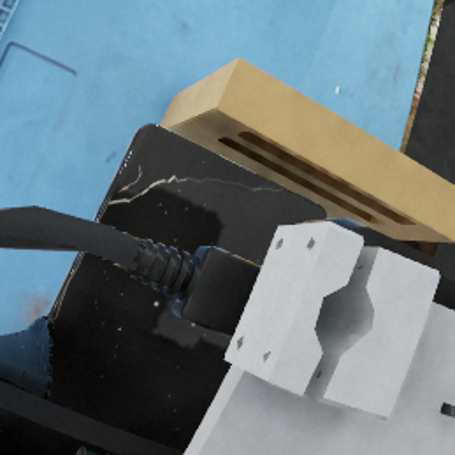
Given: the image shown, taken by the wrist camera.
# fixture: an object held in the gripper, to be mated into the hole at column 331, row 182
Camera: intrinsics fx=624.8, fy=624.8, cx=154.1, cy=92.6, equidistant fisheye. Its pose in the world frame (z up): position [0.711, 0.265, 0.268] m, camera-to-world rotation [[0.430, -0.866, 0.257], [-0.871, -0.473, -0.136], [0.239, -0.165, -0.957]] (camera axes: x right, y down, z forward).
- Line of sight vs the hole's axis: 76°
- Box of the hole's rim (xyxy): [234, 130, 418, 225]
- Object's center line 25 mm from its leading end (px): (209,232)
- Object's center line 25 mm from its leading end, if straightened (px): (210,232)
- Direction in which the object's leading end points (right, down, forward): [0.43, -0.89, 0.18]
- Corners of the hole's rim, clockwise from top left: (234,134), (247,130), (418,225), (400,224)
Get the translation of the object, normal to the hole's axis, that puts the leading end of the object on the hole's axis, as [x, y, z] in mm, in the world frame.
[0.0, -34.1, 1.5]
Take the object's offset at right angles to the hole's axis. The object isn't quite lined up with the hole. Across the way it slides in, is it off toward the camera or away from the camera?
toward
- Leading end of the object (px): (240,165)
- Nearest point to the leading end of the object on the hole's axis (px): (321,207)
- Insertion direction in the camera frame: [0.43, -0.87, 0.26]
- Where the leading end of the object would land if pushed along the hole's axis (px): (251,139)
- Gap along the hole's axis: 10.1 mm
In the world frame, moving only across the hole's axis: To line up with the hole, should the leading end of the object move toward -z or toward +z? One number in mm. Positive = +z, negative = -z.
1.5
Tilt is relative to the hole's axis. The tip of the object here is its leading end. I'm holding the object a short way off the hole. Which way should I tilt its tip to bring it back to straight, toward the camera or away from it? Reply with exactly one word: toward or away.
away
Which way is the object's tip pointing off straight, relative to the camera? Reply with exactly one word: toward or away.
toward
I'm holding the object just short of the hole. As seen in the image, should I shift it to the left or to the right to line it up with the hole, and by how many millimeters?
To the right, 32.0 mm
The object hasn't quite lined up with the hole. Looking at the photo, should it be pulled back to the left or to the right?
It should be pulled back to the right.
